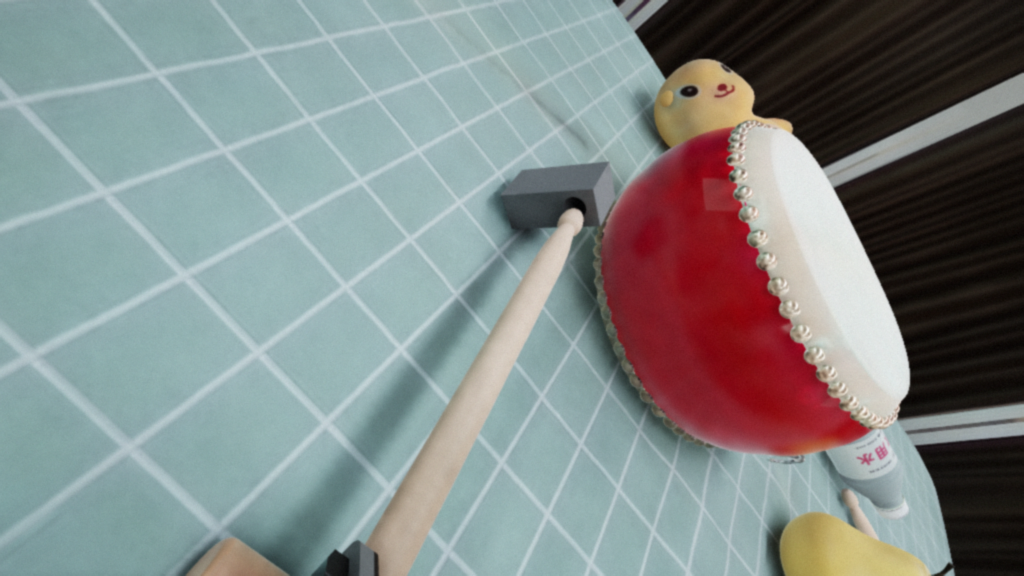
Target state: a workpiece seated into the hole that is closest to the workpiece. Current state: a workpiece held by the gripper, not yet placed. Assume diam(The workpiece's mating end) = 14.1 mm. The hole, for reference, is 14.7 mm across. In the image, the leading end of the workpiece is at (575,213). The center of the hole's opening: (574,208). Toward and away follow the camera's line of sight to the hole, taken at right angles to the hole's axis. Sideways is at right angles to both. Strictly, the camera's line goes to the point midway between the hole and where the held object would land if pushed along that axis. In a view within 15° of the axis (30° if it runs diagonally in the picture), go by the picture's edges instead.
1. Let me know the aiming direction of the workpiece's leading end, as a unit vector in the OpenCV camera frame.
[0.38, -0.63, 0.68]
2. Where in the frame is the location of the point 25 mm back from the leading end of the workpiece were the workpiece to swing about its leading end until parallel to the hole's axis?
(562,235)
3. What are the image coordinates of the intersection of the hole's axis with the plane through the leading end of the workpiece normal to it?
(574,208)
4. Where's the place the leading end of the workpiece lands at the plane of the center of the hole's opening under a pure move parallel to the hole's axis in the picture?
(576,212)
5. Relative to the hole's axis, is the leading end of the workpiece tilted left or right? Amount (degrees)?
1 deg left
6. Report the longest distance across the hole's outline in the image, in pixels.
24
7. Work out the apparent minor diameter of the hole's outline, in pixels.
20
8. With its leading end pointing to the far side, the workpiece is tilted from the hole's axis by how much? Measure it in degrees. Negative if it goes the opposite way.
+1
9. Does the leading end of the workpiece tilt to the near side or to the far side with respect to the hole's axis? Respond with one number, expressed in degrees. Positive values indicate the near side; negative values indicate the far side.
-1
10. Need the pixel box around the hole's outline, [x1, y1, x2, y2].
[562, 197, 586, 218]
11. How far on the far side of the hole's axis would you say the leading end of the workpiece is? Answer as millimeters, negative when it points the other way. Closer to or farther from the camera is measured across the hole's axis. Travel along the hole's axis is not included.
+2.3
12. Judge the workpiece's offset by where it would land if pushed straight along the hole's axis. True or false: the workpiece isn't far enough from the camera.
False
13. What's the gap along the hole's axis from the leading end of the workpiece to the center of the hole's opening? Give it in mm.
0.7 mm
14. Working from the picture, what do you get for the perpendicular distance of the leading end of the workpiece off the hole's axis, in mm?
3.3
